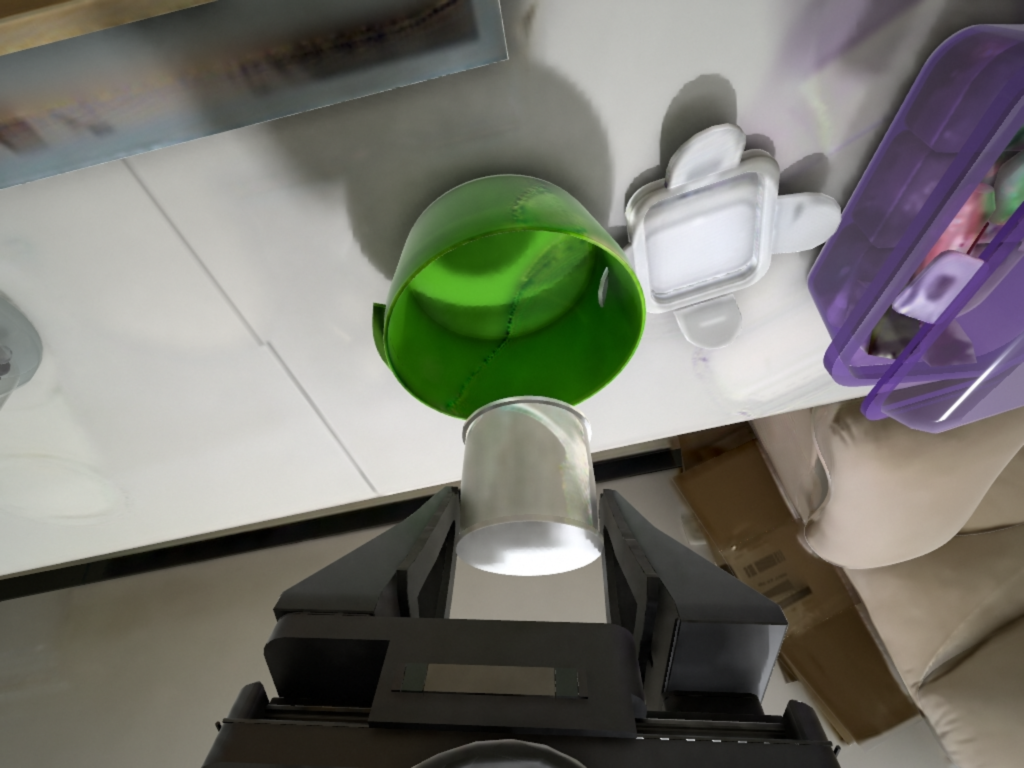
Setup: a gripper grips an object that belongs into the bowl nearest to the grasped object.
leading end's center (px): (526,433)
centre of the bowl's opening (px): (517,343)
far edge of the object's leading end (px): (533,465)
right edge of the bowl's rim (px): (642,318)
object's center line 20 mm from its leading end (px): (527,480)
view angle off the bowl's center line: 44.3 degrees
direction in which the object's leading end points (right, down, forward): [0.00, -0.79, 0.62]
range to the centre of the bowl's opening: 20.1 cm
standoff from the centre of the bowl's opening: 25 mm
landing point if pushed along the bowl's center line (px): (517,384)
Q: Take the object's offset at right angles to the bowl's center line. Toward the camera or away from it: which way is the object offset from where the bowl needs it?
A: Away
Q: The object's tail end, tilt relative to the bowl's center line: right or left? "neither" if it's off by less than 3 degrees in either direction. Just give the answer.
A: left
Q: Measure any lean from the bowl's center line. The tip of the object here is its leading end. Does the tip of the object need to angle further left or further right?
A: Further left
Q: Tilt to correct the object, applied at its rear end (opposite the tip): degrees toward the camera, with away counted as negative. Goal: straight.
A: 2.6°
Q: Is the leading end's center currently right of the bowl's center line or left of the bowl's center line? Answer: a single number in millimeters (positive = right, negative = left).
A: -3
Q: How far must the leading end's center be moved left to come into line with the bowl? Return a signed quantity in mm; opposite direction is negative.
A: -3
